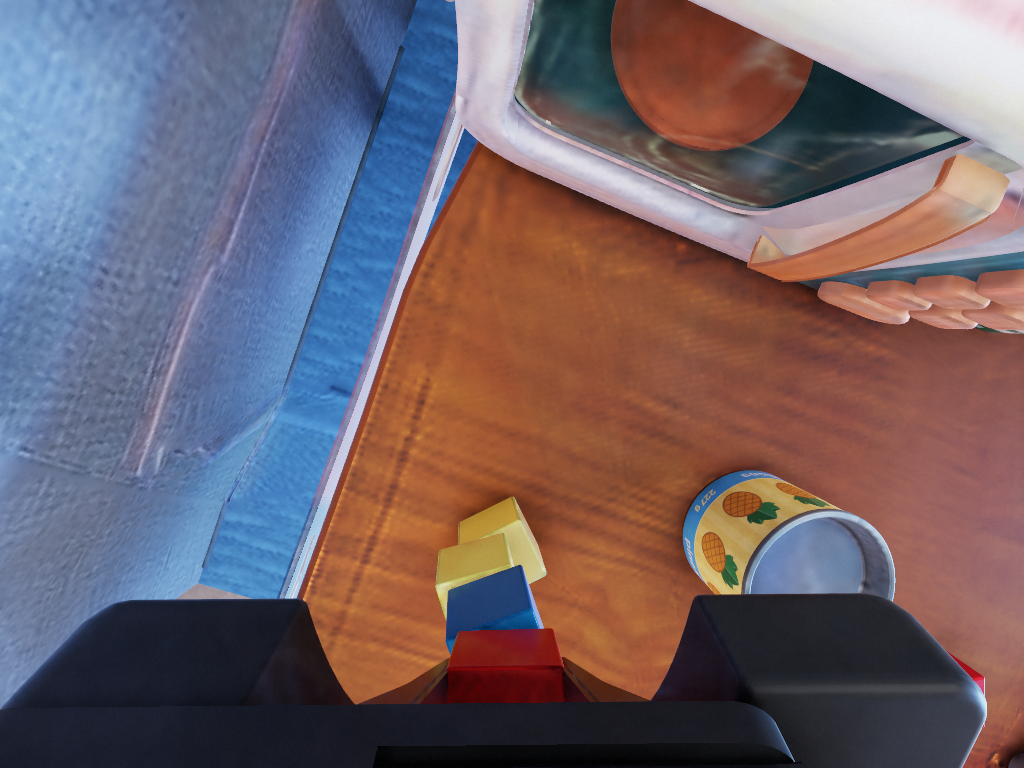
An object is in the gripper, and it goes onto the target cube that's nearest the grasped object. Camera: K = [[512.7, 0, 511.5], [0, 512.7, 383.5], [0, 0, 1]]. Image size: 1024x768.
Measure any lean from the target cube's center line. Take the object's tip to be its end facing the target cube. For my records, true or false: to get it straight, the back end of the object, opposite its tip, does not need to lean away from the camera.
False

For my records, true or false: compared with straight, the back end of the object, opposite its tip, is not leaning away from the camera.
True

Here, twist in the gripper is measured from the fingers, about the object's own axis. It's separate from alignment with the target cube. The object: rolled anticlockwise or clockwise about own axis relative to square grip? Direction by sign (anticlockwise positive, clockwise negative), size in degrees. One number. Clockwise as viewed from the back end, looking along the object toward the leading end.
0

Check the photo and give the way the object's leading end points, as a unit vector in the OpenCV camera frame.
[-0.01, 0.14, 0.99]

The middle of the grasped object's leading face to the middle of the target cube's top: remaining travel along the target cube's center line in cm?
0.70 cm

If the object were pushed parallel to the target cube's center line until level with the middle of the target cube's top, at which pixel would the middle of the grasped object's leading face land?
(504, 664)

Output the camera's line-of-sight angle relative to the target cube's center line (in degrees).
37

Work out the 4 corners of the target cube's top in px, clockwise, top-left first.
(443, 640), (532, 607), (560, 687), (474, 719)

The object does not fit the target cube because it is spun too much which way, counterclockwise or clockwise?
clockwise

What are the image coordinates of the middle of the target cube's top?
(503, 664)

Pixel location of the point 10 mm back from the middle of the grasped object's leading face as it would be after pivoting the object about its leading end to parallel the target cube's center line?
(509, 705)

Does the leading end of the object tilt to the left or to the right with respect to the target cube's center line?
Right

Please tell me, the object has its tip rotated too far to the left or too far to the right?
Too far to the right.
